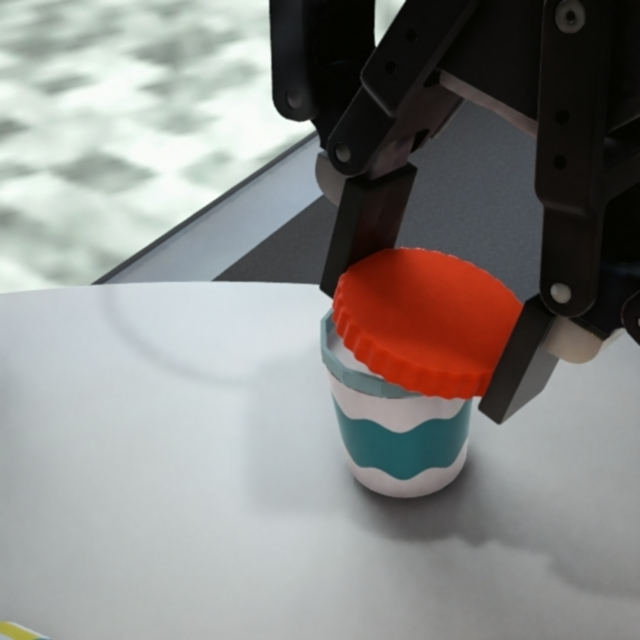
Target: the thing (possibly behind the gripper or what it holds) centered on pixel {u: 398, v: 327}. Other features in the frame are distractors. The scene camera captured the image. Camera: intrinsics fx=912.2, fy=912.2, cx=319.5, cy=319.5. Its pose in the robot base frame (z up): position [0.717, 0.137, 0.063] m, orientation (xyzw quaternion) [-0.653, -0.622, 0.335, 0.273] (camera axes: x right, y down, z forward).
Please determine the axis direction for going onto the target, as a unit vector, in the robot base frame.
[0.00, 0.00, -1.00]

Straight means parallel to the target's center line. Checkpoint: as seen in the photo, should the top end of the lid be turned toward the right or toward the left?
left

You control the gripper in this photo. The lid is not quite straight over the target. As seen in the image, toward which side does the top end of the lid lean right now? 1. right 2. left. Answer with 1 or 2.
1

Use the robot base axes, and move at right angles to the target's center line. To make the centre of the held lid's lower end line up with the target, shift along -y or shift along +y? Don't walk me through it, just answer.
-y

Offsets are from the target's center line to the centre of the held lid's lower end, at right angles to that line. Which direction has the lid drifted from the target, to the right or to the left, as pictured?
It has drifted to the right.

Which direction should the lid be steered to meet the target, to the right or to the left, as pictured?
It should be steered to the left.

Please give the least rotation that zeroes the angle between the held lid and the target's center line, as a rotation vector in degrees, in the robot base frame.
[17, -1, 0]

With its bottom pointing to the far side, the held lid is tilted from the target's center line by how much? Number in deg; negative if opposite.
0

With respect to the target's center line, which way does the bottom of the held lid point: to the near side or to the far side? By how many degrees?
0°

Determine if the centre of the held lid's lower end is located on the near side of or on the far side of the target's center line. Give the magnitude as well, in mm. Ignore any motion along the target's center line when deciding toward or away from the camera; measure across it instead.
16.4 mm to the near side

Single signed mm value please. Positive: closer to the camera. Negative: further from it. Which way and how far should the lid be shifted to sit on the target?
-16.4

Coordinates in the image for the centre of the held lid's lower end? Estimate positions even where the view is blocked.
(428, 329)

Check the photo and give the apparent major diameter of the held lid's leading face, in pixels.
201

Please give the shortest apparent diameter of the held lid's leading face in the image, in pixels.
122

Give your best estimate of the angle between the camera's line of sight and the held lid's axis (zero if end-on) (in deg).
52

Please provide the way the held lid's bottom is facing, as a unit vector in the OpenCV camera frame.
[-0.20, 0.75, 0.63]

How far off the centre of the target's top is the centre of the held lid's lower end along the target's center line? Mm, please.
12.3 mm

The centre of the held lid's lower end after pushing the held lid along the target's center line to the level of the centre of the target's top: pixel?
(429, 364)
